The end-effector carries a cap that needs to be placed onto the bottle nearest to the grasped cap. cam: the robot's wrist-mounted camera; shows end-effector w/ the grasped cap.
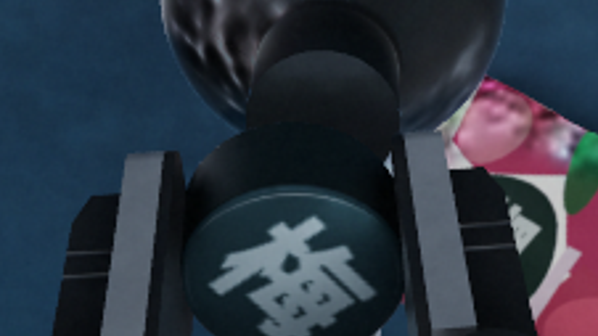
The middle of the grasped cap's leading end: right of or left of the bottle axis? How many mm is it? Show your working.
Leading end at (291, 209), bottle at (322, 120)
Gap along the axis ≈ 26.0 mm
Pushed straight on, it lands at (301, 121)
Its miss has a component of 20.4 px left
Scale that way ≈ 6.43 px/mm
Offset = 20.4 / 6.43 = 3.2 mm
Answer: Left, 3.2 mm
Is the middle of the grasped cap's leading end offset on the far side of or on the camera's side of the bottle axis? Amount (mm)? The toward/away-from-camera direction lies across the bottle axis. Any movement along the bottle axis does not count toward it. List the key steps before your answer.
Leading end at (291, 209), bottle at (322, 120)
Gap along the axis ≈ 26.0 mm
Pushed straight on, it lands at (301, 121)
Its miss has a component of 3.2 px away from the camera
Scale that way ≈ 5.69 px/mm
Offset = 3.2 / 5.69 = 0.6 mm
Answer: Far side, 0.6 mm
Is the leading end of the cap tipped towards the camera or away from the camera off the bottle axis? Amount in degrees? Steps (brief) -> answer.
If it were straight, the cap would be seen about 32° from end-on
It's seen about 38° from end-on
Its back end leans 38 - 32 = 6° away from the camera, so its leading end points towards the camera
Answer: Towards, 6°
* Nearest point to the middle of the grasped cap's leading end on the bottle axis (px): (314, 208)
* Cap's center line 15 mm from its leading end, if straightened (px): (284, 270)
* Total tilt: 8°
